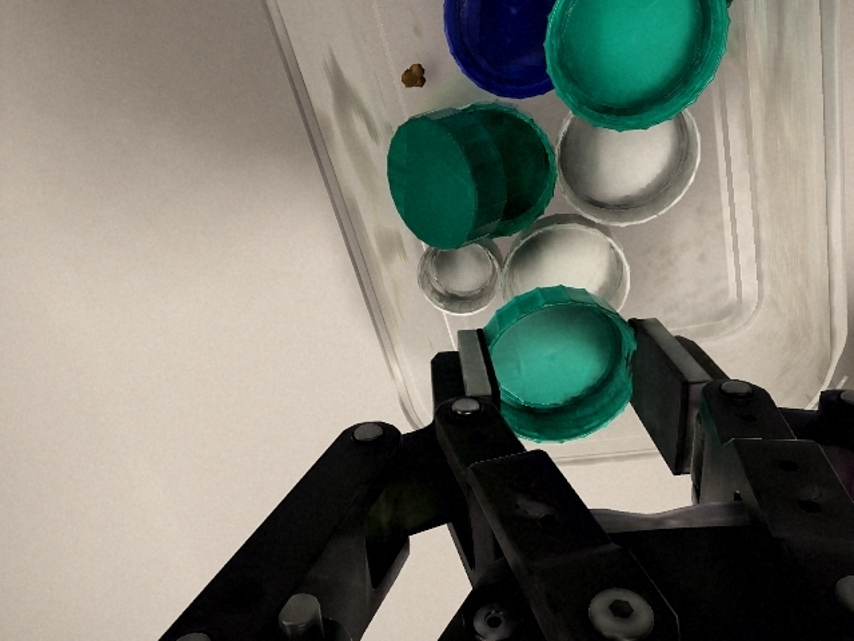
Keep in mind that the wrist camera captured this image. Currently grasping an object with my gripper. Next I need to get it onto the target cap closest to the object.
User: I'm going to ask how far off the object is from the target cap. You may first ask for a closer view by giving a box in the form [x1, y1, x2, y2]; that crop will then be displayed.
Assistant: [420, 190, 710, 480]
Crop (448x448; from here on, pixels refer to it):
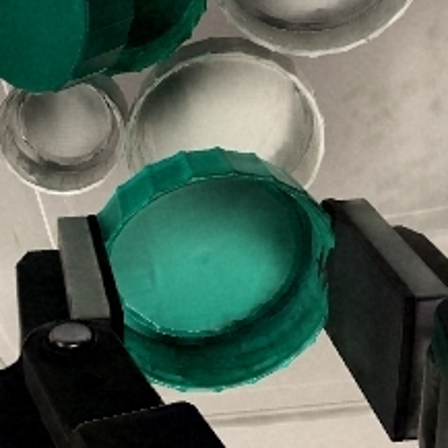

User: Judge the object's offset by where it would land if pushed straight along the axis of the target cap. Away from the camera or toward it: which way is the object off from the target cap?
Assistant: away

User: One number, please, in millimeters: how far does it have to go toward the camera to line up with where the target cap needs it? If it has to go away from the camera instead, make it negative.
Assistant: +2 mm

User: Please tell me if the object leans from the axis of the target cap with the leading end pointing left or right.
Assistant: left

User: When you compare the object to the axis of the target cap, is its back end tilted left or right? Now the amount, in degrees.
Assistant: right, 12 deg
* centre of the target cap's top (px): (223, 145)
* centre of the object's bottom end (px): (201, 251)
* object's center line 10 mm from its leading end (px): (213, 282)
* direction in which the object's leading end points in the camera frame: [-0.02, -0.45, 0.89]
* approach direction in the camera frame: [0.18, -0.46, 0.87]
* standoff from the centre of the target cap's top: 40 mm
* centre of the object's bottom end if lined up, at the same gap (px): (224, 241)
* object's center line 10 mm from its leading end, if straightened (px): (200, 282)
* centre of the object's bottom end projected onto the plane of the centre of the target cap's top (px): (204, 154)
